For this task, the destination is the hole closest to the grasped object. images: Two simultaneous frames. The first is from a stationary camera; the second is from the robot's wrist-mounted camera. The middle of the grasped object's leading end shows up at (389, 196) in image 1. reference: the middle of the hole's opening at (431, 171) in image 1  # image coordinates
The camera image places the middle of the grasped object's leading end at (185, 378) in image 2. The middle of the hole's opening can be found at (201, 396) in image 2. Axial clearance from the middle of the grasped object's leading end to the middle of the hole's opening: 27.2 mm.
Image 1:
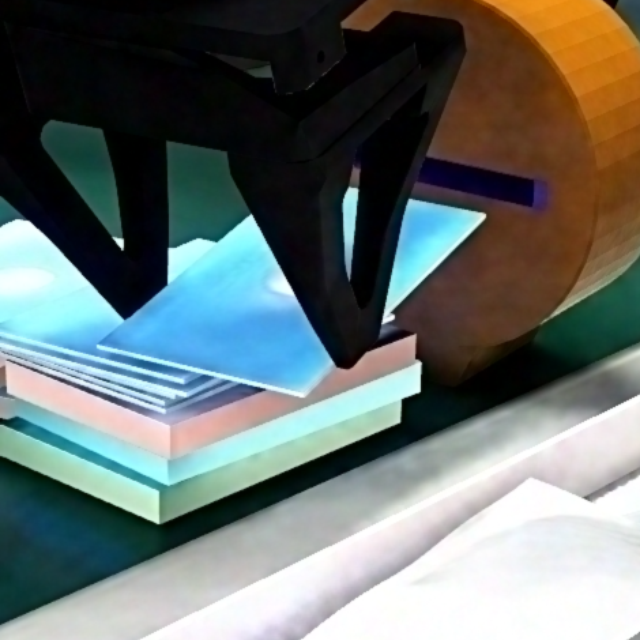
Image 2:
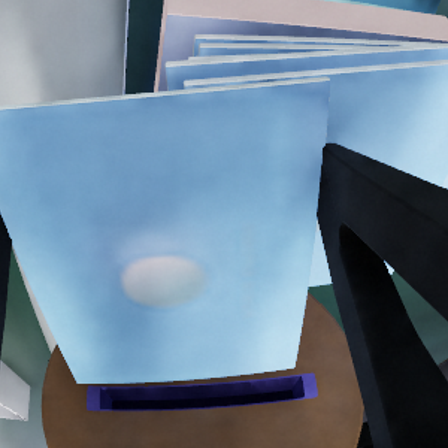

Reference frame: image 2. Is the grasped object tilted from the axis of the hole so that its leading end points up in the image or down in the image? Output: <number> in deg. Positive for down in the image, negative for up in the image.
14
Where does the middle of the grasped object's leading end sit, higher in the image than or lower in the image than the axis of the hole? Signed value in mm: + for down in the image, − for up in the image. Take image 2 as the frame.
0.3
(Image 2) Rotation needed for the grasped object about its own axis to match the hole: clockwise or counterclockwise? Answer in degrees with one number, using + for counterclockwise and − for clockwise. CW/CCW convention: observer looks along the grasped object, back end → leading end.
-1
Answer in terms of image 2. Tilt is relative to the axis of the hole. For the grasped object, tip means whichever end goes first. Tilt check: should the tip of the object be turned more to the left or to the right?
left
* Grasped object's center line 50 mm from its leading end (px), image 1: (284, 292)
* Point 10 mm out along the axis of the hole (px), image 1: (411, 179)
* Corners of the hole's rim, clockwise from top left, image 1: (333, 136), (534, 180), (533, 207), (332, 162)
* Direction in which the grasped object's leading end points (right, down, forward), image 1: [0.40, -0.53, 0.75]
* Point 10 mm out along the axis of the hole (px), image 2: (201, 390)
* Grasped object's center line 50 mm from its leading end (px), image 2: (165, 257)
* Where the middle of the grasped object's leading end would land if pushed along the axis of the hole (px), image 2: (189, 397)
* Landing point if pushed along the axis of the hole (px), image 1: (443, 173)
